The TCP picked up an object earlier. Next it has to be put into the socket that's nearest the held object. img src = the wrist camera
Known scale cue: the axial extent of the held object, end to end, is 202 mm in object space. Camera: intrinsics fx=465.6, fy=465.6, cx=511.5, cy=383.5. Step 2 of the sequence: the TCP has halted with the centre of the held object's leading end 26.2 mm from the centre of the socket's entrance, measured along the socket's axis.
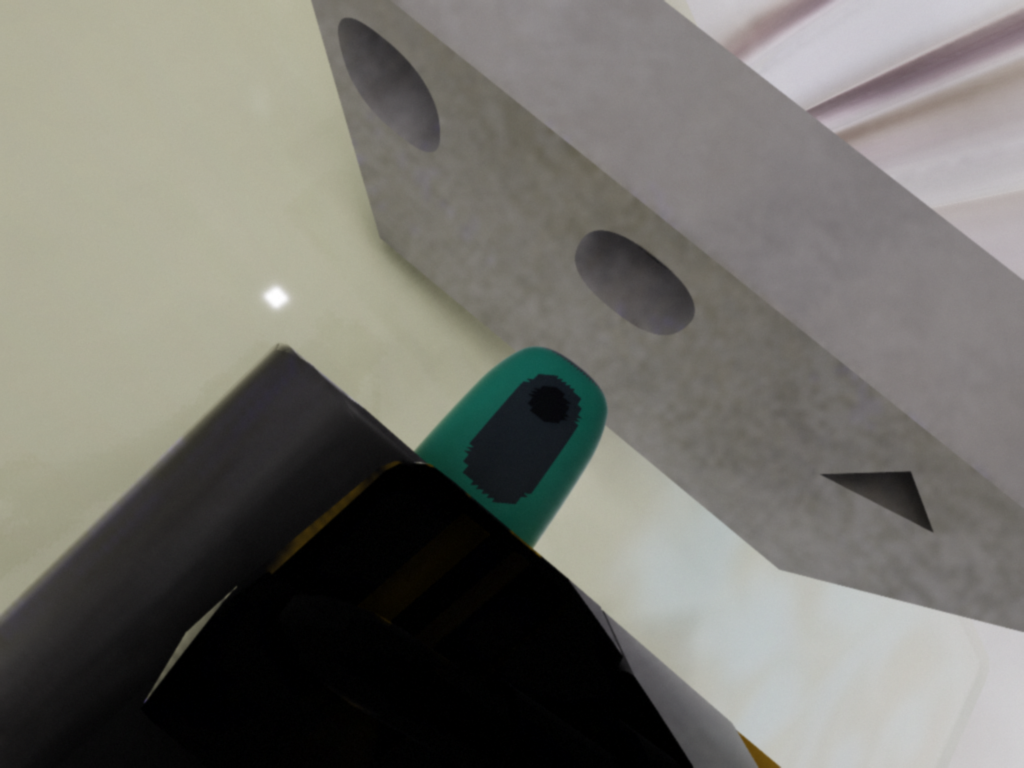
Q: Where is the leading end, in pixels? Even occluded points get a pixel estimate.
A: (572, 370)

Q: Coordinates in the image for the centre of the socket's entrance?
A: (630, 286)

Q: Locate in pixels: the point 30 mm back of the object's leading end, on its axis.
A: (485, 481)

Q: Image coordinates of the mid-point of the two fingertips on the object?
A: (436, 520)

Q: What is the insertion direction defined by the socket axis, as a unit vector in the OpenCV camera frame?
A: [0.63, -0.74, 0.24]

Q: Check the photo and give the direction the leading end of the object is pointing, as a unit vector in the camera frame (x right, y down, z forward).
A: [0.61, -0.74, 0.27]

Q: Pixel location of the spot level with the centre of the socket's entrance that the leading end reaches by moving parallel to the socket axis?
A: (640, 287)

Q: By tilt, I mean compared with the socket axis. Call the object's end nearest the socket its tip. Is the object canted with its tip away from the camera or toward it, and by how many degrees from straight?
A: Tip away from the camera, 2°

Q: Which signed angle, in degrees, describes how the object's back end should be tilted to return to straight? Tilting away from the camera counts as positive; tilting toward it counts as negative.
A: +2°

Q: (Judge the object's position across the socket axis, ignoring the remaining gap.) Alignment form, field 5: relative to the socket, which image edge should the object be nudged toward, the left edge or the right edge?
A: Left edge

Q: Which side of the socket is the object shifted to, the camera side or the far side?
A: The camera side, 2.4 mm.

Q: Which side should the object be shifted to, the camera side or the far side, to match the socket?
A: The far side, 2.4 mm.

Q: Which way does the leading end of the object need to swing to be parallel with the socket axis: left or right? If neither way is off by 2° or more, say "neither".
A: neither
